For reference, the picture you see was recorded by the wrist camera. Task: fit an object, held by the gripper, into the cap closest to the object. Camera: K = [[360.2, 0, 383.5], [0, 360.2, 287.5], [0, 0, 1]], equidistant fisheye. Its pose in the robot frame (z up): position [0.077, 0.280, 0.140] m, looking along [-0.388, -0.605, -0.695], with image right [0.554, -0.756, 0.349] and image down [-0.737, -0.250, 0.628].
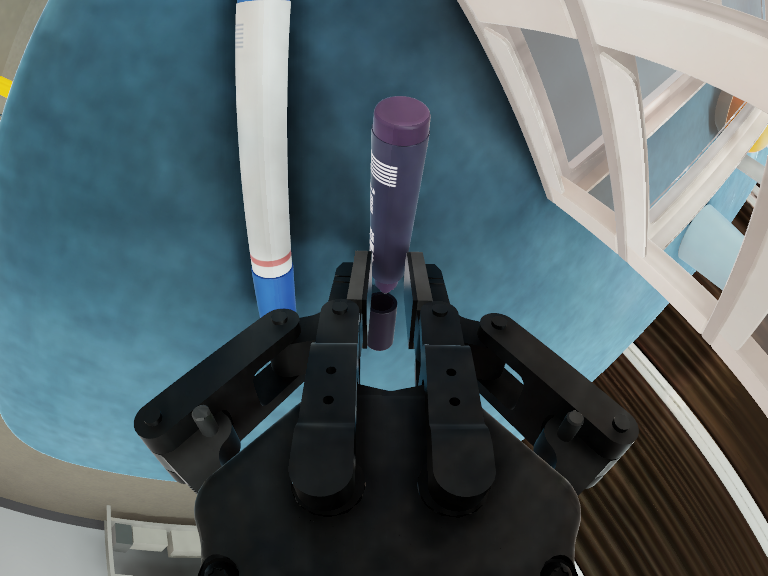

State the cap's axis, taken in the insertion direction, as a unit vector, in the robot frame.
[-0.84, -0.55, 0.00]
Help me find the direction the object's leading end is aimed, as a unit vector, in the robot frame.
[-0.70, -0.62, -0.35]
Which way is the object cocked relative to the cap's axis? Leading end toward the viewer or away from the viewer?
away
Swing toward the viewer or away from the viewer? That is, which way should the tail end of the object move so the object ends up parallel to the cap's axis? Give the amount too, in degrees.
22 degrees away
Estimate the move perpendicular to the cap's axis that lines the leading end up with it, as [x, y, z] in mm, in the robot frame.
[-0.7, 1.1, -1.0]
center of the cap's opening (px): (381, 302)
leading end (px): (385, 292)
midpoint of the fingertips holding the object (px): (388, 279)
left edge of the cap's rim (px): (369, 301)
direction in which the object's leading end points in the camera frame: [-0.04, 0.45, 0.89]
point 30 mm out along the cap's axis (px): (384, 257)
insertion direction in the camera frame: [-0.05, 0.75, 0.65]
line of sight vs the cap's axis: 47 degrees
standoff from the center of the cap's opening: 0.0075 m
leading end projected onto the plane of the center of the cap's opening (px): (384, 302)
